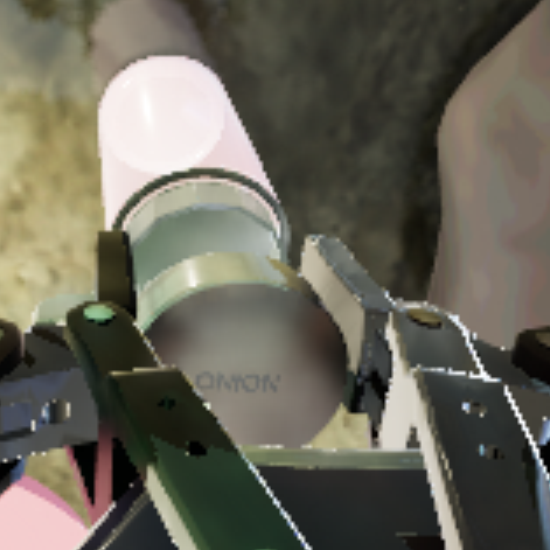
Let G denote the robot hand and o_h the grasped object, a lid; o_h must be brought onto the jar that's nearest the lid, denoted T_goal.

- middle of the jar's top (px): (204, 273)
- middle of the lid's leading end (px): (224, 345)
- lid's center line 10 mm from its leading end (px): (233, 372)
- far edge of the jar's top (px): (221, 334)
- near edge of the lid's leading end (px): (199, 254)
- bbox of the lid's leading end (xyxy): [120, 250, 329, 431]
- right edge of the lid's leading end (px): (328, 318)
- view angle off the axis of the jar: 37.2°
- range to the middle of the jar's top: 16.9 cm
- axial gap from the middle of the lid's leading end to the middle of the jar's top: 19 mm
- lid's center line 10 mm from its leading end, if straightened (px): (233, 379)
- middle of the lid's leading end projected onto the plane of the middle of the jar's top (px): (209, 290)

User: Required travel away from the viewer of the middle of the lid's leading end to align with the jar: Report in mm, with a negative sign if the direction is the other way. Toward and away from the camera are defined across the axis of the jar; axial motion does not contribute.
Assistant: -5

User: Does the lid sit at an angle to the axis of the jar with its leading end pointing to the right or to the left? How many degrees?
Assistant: left, 2.5°

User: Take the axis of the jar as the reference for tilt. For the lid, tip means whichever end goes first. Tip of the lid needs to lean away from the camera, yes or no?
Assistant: No
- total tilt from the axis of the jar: 9.6°
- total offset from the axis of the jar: 5 mm
